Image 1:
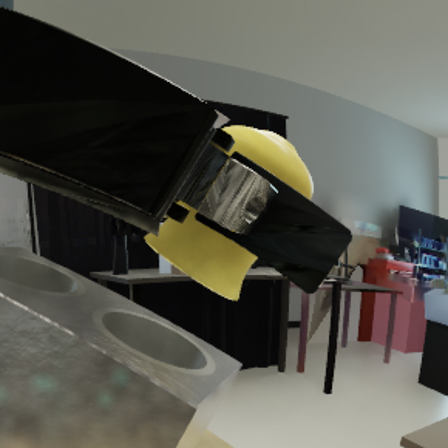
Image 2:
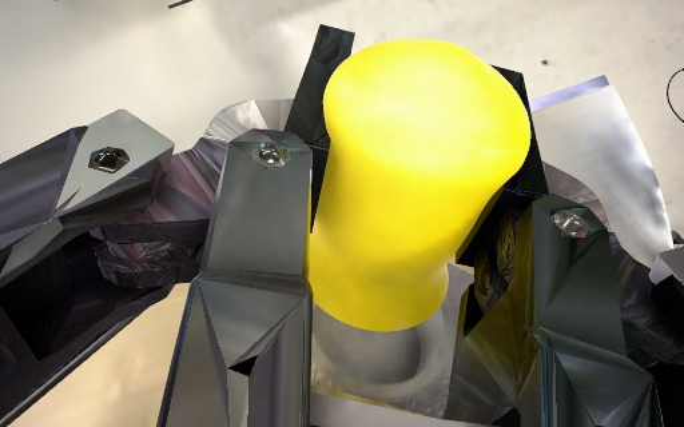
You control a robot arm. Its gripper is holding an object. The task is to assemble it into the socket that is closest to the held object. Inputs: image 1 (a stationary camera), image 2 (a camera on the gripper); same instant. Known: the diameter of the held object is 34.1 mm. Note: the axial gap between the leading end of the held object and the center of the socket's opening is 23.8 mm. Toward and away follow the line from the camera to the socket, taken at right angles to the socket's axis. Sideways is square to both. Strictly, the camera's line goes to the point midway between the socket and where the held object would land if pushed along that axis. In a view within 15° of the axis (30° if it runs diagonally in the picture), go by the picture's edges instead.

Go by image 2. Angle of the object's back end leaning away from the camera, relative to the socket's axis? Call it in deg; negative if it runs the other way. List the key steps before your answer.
If it were straight, the object would be seen about 30° from end-on
It's seen about 40° from end-on
Its back end leans 40 - 30 = 10° further from the camera, so its leading end points nearer to the camera
Answer: 10
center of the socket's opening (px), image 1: x=155, y=338
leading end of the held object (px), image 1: x=191, y=268
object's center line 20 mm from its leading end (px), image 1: x=227, y=215
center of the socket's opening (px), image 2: x=377, y=314
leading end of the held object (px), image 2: x=371, y=262
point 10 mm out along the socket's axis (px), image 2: x=386, y=298
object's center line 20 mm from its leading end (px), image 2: x=395, y=198
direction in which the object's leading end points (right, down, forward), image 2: [-0.18, 0.67, 0.72]
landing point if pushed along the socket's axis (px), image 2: x=354, y=305
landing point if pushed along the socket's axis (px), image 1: x=160, y=334
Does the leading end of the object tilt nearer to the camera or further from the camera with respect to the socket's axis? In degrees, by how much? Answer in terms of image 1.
0°
